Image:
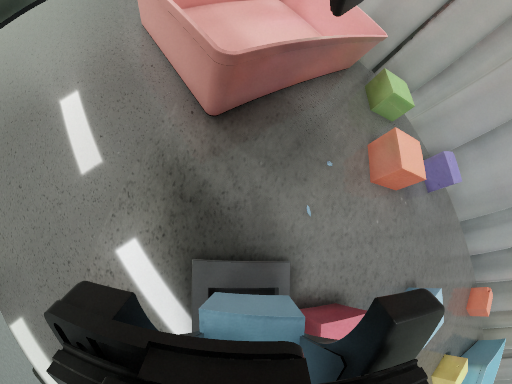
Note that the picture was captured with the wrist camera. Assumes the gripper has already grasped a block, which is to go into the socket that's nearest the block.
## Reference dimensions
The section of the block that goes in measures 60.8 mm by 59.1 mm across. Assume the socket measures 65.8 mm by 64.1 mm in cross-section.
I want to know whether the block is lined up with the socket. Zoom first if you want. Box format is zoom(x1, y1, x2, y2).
zoom(160, 224, 320, 384)
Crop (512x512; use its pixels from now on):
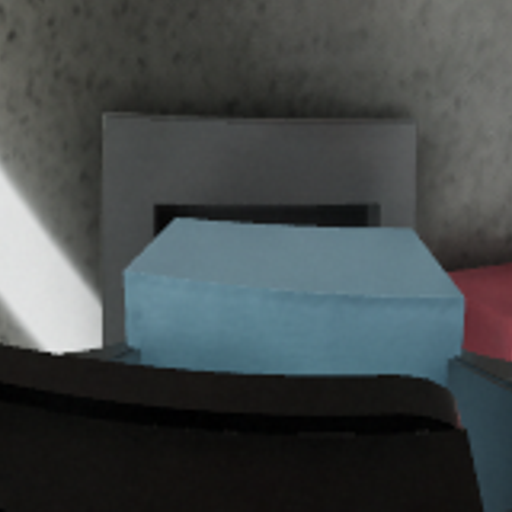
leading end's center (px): (290, 330)
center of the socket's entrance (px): (270, 311)
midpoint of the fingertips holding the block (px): (286, 351)
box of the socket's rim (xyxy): [154, 200, 380, 413]
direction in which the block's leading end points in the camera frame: [-0.01, 0.27, 0.96]
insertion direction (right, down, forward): [-0.29, 0.26, 0.92]
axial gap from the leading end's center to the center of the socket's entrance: 19.3 mm
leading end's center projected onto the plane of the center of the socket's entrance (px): (271, 310)
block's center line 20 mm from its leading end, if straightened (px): (313, 356)
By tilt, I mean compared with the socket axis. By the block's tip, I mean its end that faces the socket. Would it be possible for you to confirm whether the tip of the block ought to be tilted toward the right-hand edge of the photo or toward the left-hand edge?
It ought to be tilted toward the left-hand edge.
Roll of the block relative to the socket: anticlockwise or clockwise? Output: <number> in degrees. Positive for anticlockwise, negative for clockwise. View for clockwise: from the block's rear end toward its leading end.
-1.1
